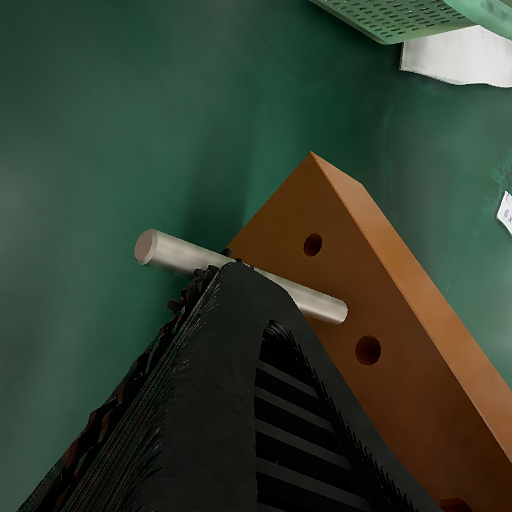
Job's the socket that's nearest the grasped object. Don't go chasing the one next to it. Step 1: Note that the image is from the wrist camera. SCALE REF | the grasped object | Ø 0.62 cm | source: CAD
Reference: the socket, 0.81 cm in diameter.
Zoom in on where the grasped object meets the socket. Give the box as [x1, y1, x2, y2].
[260, 250, 440, 430]
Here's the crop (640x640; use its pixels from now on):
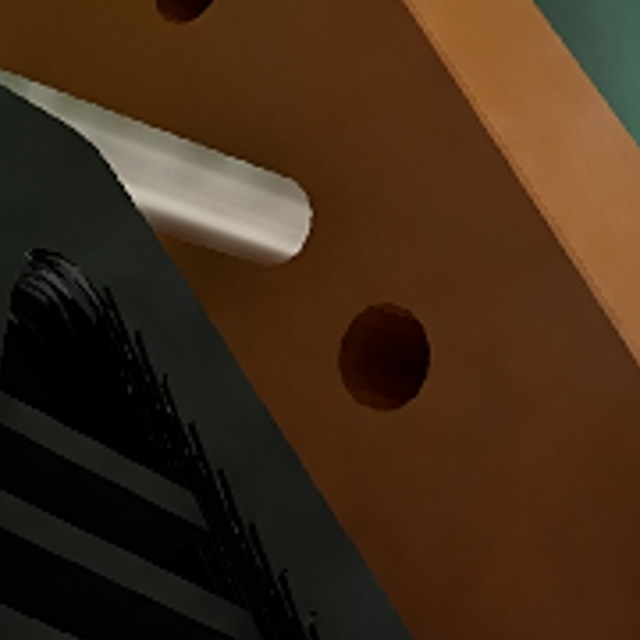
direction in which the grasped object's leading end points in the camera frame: [0.69, 0.28, 0.67]
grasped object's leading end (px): (277, 222)
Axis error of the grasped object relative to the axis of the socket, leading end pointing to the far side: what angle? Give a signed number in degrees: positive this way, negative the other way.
+4
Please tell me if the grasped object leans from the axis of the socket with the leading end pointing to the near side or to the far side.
far side
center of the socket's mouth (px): (383, 357)
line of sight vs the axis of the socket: 35 degrees
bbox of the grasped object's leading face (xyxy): [239, 178, 316, 266]
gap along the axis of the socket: 16 mm
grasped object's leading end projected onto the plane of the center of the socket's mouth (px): (411, 267)
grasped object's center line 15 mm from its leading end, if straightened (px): (126, 172)
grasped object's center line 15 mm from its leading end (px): (140, 175)
